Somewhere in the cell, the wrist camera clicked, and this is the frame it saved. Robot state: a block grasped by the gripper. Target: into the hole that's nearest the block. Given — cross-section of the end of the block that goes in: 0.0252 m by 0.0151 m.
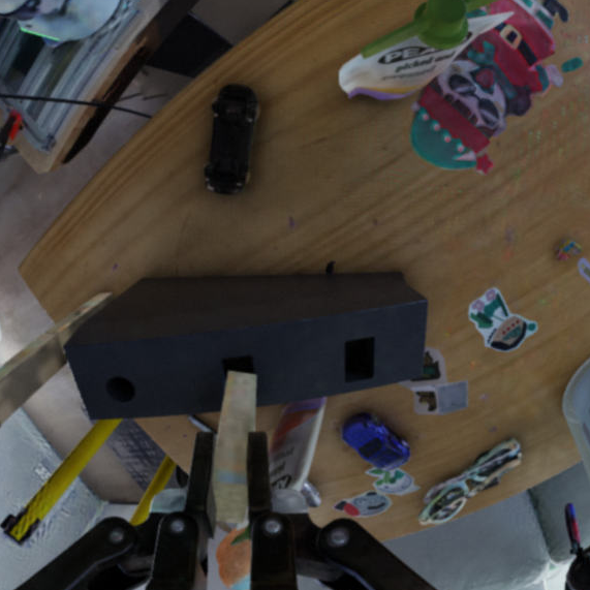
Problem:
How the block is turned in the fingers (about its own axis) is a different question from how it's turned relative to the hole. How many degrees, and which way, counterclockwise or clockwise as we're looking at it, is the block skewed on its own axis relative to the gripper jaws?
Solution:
10.5 degrees clockwise
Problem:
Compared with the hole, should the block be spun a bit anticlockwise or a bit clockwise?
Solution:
anticlockwise
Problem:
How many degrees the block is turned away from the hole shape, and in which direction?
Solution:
15.3° clockwise
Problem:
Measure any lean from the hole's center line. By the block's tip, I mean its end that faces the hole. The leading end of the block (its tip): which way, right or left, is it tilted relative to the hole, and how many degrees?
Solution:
Right, 5.2°
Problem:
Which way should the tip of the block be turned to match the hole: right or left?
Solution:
Left
